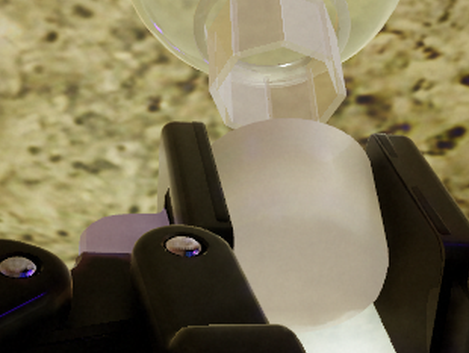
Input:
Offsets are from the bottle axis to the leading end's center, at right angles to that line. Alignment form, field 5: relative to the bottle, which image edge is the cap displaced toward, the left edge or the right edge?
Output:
Left edge
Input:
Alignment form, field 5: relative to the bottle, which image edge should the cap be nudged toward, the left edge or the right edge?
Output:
Right edge
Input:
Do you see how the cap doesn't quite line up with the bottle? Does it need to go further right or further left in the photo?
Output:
It needs to go further right.
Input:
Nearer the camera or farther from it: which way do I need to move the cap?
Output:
Nearer the camera.
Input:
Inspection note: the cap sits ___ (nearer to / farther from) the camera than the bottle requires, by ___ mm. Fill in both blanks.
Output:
Farther from, 2.6 mm
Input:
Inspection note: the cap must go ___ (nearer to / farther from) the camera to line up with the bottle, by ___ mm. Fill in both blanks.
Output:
Nearer to, 2.6 mm
